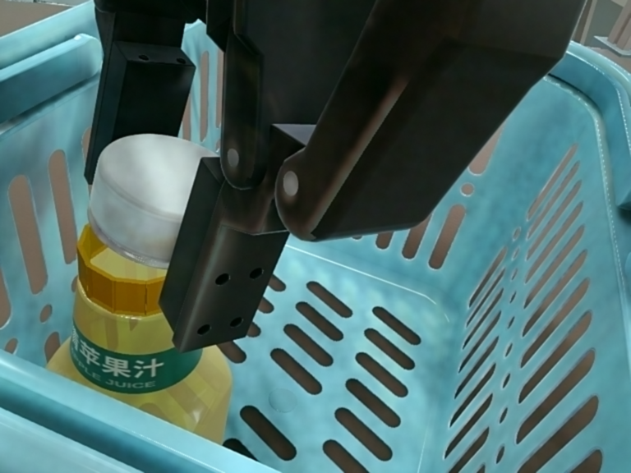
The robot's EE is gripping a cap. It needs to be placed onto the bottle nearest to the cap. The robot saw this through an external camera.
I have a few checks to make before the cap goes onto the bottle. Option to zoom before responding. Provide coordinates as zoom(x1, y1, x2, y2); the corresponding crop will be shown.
zoom(20, 10, 340, 330)
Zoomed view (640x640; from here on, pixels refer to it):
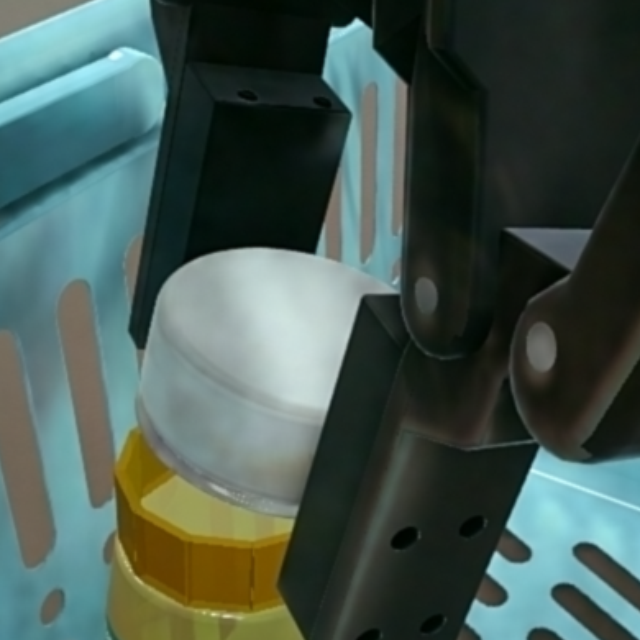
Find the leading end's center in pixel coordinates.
(283, 424)
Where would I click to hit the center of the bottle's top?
(241, 464)
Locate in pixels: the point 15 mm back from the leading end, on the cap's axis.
(308, 337)
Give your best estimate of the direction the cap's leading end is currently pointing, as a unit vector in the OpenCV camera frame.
[-0.36, 0.75, 0.55]
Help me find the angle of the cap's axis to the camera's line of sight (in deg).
53°
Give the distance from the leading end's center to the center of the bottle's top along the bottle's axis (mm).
6 mm
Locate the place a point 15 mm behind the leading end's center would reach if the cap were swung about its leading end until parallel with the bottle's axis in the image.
(288, 335)
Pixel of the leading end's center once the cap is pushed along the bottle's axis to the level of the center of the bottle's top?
(281, 459)
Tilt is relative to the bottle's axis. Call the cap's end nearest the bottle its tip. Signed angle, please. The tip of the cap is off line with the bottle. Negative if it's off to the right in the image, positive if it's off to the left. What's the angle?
10°
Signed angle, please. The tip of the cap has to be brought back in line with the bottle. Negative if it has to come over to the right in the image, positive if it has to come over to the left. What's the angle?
-10°
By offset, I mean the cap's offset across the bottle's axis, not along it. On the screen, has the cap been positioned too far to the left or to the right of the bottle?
It has been positioned too far to the right.
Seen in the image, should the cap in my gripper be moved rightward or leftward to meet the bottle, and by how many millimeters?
Leftward, 5 mm
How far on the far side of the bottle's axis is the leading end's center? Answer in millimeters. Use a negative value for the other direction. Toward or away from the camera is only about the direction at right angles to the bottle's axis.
2
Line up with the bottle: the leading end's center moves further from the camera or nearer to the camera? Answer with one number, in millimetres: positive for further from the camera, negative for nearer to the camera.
-2
